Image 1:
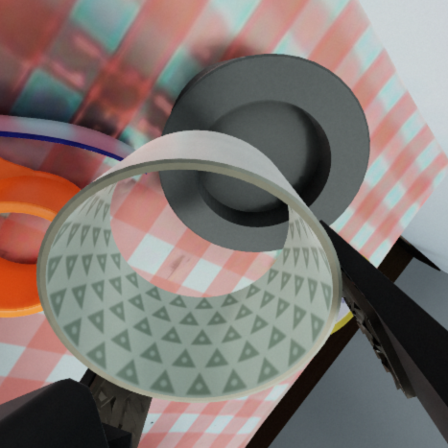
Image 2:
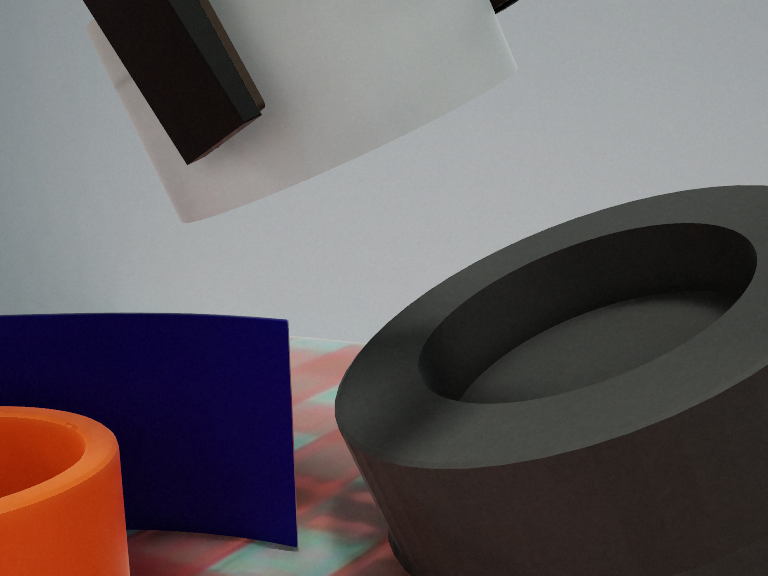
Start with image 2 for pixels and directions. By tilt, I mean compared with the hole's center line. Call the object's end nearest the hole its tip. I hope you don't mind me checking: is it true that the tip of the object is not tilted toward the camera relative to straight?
No

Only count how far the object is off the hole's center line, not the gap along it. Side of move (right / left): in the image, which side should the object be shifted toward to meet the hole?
Right

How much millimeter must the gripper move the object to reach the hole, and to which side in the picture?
34.5 mm to the right

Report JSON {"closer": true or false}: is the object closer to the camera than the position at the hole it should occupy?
{"closer": true}
